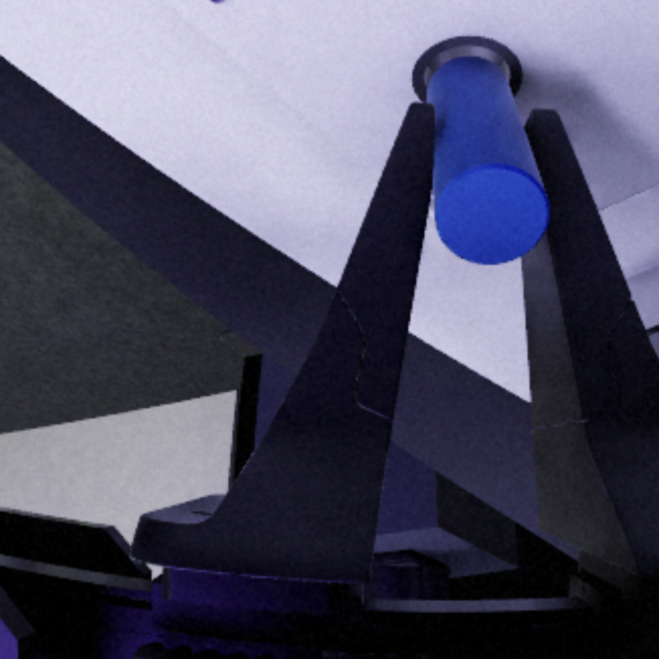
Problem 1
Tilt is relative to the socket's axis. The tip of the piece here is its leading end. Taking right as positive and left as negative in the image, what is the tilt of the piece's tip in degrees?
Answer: -3°

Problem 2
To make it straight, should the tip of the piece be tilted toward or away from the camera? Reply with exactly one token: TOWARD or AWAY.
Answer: TOWARD
